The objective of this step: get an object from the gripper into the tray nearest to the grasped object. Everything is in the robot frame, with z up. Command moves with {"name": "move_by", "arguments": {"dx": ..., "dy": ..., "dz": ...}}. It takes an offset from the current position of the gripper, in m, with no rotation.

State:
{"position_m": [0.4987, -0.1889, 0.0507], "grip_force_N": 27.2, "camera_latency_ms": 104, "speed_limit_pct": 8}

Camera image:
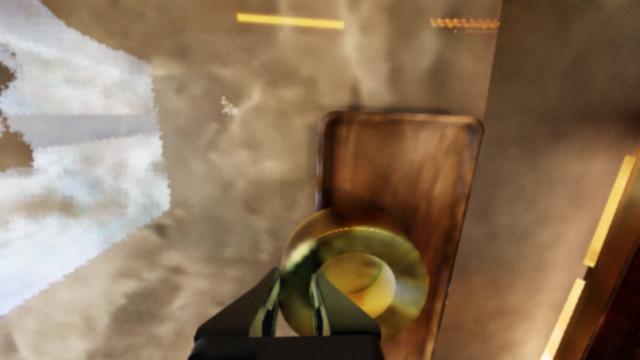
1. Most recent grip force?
27.2 N
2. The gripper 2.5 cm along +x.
{"name": "move_by", "arguments": {"dx": 0.0250, "dy": 0.0000, "dz": 0.0000}}
